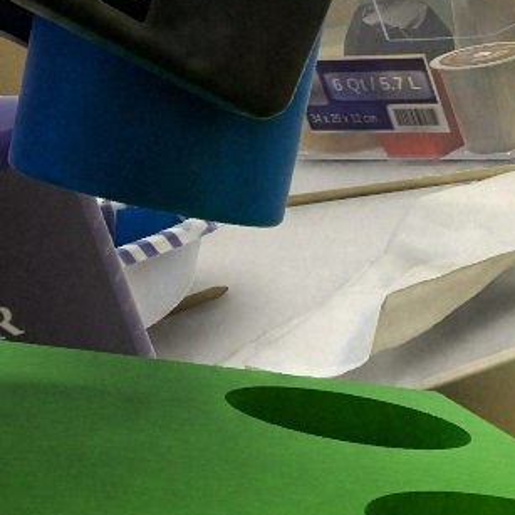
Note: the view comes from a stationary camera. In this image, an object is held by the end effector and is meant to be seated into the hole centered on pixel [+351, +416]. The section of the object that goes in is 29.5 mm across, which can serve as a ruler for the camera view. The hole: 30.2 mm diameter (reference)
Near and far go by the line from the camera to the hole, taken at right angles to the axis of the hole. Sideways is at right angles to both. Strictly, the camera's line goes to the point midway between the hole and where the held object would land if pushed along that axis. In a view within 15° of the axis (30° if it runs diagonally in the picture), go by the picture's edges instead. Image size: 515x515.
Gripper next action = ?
Shift the object 27.1 mm right and 1.1 mm away from the camera. Then slide it straight in.
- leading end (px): [149, 198]
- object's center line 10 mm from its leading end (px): [166, 115]
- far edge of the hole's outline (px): [348, 393]
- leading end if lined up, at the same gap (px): [386, 248]
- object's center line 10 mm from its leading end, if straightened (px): [164, 114]
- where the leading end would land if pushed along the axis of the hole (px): [116, 379]
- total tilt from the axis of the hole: 1°
